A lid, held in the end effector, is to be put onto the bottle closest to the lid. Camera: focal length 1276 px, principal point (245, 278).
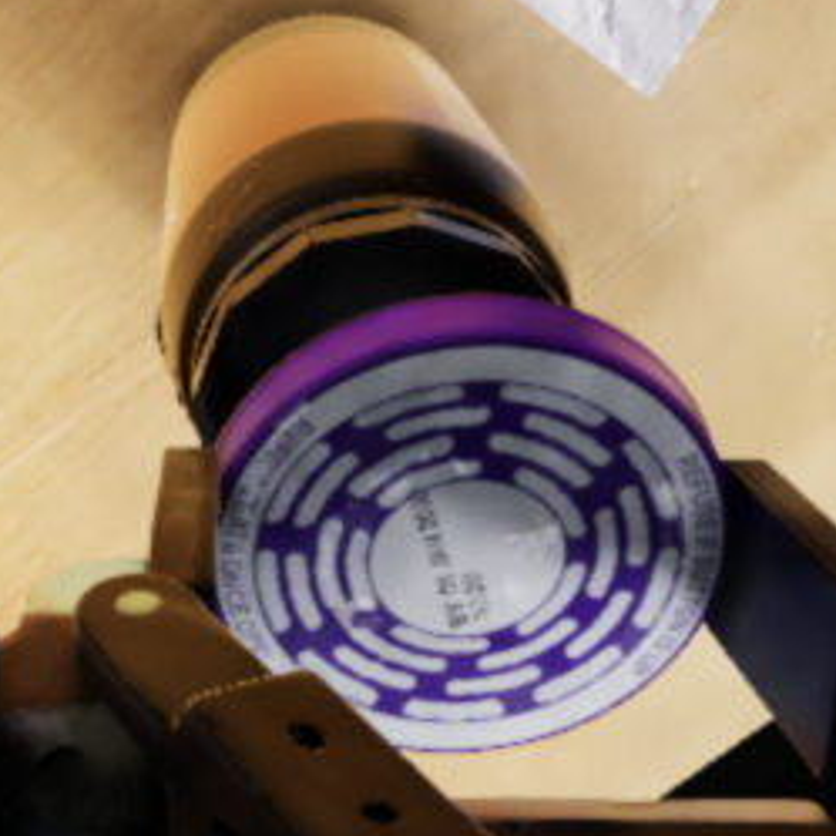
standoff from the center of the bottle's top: 26.4 mm
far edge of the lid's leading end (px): (514, 701)
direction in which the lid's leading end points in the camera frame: [-0.01, -0.45, 0.89]
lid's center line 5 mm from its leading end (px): (462, 544)
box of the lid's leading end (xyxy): [199, 291, 715, 709]
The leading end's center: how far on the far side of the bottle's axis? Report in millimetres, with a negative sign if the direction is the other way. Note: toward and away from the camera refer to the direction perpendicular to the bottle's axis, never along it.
+2.6
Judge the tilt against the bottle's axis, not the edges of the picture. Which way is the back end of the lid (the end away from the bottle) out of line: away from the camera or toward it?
Away from the camera
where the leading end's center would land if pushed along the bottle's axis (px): (423, 421)
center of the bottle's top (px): (394, 413)
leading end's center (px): (456, 519)
